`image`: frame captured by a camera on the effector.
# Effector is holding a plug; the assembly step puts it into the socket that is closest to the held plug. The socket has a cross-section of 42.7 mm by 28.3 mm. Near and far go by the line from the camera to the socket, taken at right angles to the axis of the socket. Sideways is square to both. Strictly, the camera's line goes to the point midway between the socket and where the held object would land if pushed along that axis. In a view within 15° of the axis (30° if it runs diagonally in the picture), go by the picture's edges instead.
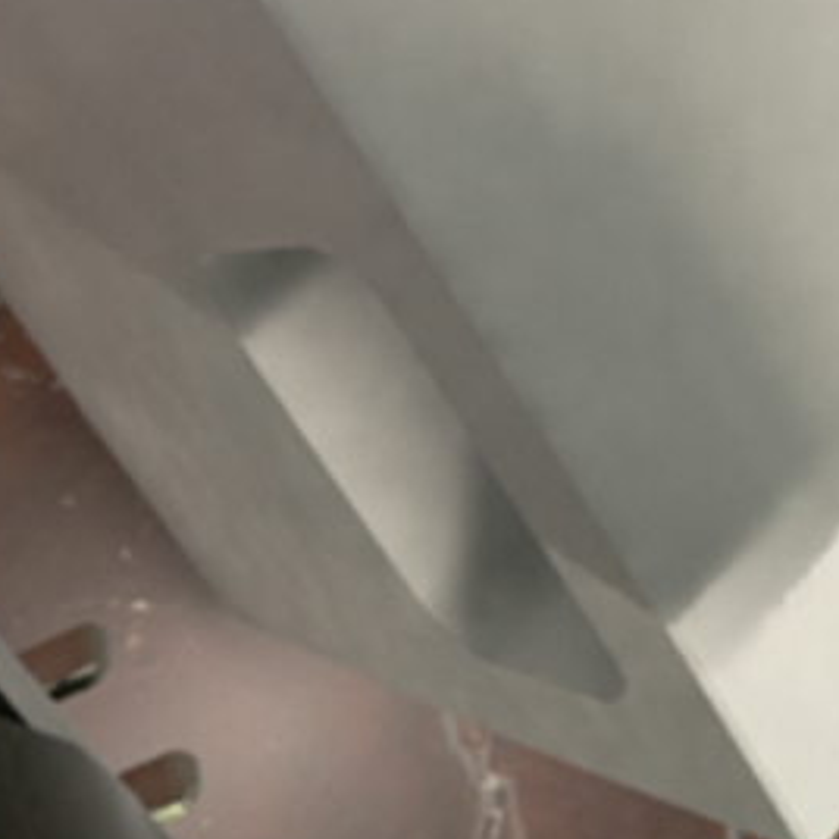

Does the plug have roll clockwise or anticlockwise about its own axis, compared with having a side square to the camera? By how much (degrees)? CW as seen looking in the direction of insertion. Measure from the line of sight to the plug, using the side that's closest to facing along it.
33 deg clockwise
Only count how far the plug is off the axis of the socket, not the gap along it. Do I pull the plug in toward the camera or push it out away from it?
Push it out away from the camera, 2.6 mm.
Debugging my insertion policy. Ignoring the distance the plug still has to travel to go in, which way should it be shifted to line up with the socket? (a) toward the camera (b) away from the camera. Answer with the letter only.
b
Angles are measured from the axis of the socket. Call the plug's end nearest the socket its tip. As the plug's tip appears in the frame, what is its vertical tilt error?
Tip tilted down
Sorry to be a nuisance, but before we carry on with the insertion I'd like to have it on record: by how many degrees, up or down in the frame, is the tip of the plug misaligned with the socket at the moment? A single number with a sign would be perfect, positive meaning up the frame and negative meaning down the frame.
-15°
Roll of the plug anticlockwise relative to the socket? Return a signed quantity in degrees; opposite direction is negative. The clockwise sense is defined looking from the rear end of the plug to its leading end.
-8
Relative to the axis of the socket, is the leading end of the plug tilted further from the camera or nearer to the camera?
Nearer
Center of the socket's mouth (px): (408, 480)
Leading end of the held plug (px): (154, 711)
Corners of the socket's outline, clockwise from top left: (181, 256), (341, 241), (653, 717), (453, 649)
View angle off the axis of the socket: 71 deg
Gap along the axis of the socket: 2.58 cm
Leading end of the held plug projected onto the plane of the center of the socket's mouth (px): (422, 478)
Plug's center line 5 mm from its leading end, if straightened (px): (98, 756)
